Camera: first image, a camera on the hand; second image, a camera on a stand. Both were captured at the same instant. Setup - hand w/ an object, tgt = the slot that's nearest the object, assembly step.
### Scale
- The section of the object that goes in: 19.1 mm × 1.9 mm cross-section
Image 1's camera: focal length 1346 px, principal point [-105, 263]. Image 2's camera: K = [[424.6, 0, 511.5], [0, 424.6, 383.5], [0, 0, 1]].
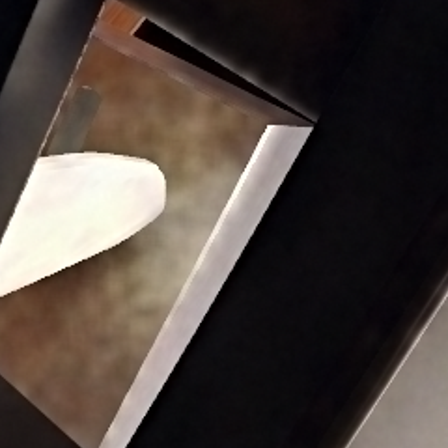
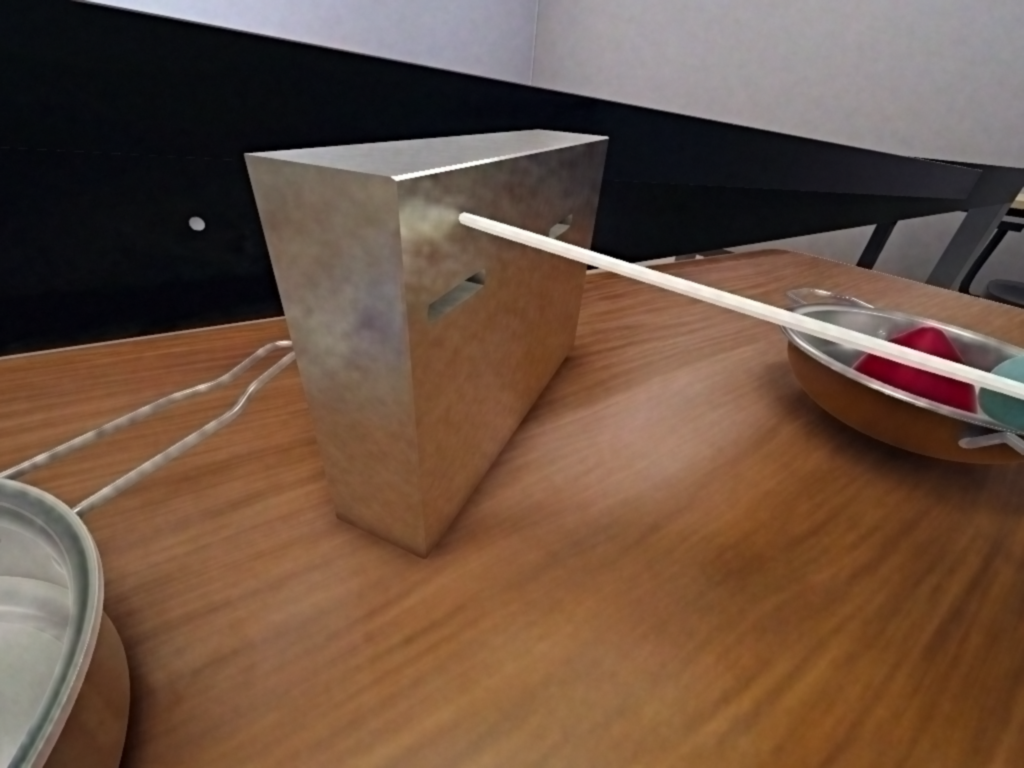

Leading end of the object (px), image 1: [155, 210]
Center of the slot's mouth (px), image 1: [56, 167]
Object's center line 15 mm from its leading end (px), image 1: [86, 220]
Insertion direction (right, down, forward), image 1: [0.49, -0.07, 0.87]
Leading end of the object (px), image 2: [460, 217]
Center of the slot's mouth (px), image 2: [459, 294]
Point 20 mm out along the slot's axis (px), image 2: [561, 319]
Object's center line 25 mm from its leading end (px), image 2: [606, 265]
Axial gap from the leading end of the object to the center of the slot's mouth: 1.1 mm
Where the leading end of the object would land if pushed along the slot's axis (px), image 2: [454, 216]
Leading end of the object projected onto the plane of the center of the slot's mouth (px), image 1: [158, 210]
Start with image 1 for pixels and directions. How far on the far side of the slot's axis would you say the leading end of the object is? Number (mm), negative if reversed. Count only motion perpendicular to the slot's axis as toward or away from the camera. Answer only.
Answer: -12.8
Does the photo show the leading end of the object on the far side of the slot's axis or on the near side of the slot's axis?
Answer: Near side
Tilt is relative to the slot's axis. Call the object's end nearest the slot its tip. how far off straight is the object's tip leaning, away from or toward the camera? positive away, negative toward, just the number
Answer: -12°
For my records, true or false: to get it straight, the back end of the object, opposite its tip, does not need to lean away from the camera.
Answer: True
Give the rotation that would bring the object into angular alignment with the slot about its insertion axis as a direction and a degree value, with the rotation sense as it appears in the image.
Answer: anticlockwise 19 deg
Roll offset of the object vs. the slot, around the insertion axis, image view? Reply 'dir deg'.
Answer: cw 19
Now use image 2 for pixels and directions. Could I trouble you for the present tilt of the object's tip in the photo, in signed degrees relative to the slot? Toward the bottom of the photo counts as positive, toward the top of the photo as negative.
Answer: -6°
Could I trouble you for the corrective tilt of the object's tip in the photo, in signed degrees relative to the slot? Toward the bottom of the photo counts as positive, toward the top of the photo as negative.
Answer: +6°
